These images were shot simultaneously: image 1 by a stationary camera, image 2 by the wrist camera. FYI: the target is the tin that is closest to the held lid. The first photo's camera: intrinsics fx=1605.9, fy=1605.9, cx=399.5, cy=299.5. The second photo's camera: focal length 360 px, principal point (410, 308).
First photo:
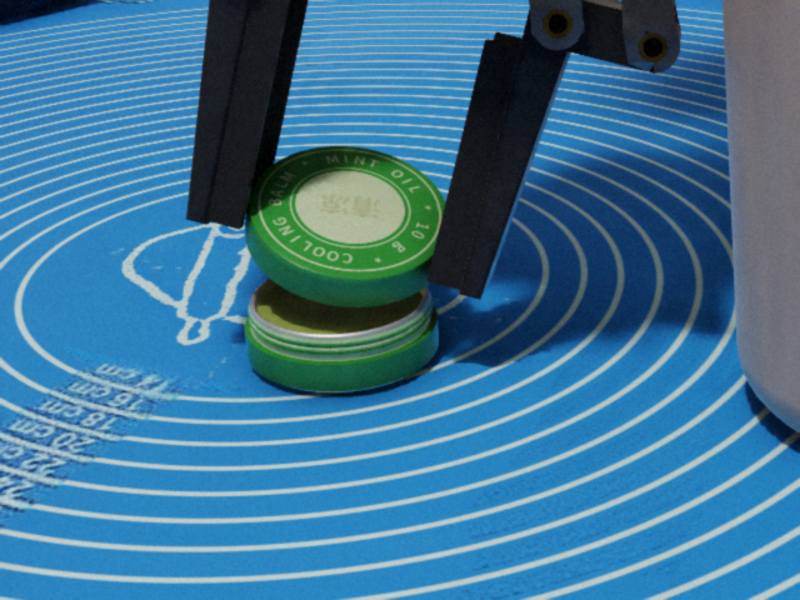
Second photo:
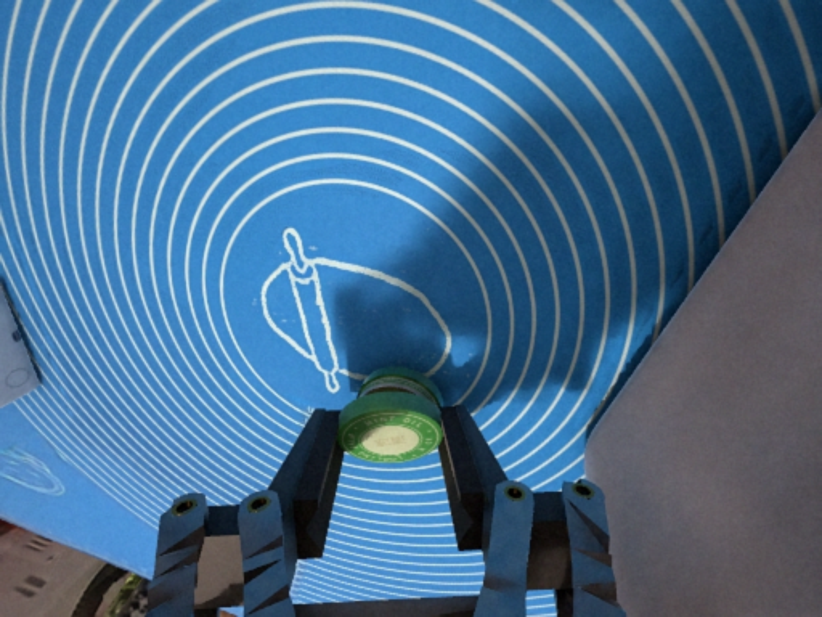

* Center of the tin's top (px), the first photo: (339, 295)
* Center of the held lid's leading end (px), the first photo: (346, 236)
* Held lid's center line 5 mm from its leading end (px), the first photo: (348, 219)
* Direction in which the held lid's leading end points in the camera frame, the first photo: [-0.12, 0.71, 0.69]
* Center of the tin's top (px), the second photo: (395, 419)
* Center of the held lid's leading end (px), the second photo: (390, 422)
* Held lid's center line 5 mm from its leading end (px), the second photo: (390, 432)
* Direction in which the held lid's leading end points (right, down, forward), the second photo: [-0.04, -0.66, 0.75]
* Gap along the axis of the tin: 11 mm
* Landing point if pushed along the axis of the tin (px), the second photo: (396, 406)
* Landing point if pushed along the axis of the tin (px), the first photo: (349, 279)

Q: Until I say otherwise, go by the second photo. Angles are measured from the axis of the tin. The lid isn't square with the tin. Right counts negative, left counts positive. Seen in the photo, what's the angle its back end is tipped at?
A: -17°

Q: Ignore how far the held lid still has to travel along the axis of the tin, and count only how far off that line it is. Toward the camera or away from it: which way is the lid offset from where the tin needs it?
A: Toward

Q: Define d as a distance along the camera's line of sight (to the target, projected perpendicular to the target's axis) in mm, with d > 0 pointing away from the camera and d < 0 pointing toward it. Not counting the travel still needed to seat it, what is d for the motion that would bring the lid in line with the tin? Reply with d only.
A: 8

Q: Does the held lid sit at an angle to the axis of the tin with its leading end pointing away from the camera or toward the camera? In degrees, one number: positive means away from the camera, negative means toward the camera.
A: -13
